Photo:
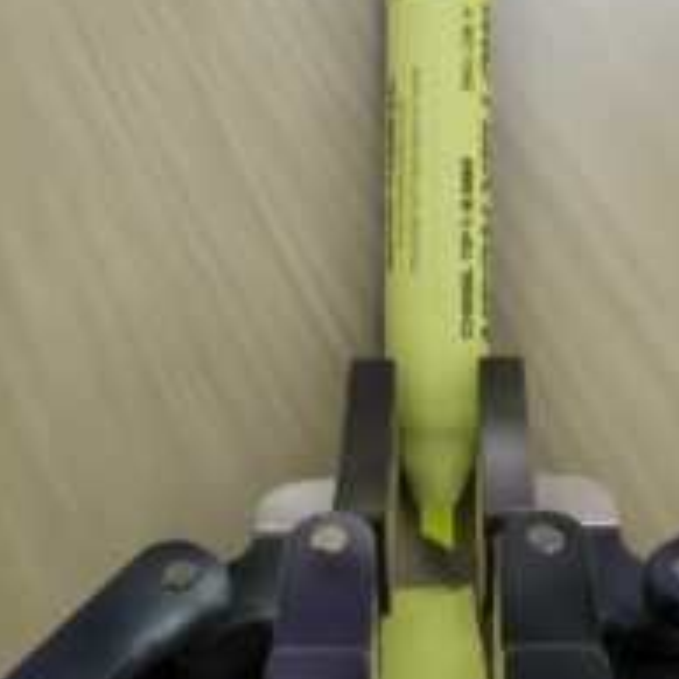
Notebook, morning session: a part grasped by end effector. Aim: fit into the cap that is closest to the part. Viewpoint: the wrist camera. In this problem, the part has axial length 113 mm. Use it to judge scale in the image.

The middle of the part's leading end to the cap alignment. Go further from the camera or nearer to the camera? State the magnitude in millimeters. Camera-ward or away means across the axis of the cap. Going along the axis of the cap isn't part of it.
Unclear from this view: somewhere between 9.0 mm nearer and 18.0 mm further. A closer look or another angle would help.
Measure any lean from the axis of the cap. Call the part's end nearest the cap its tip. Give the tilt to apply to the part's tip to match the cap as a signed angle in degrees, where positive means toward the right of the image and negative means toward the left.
+3°
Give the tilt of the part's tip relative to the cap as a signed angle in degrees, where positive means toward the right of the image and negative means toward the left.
-3°
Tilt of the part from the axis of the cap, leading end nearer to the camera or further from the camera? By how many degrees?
Further, 4°
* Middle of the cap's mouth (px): (427, 590)
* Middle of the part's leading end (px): (442, 547)
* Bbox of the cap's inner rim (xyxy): [387, 586, 467, 595]
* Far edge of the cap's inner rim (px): (427, 587)
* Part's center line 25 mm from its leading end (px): (442, 394)
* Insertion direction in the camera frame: [0.06, 1.00, -0.03]
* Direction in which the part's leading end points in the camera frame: [0.00, 1.00, 0.04]
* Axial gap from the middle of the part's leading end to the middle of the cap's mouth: 6.7 mm
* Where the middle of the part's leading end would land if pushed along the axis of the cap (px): (445, 588)
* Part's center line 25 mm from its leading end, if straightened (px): (434, 395)
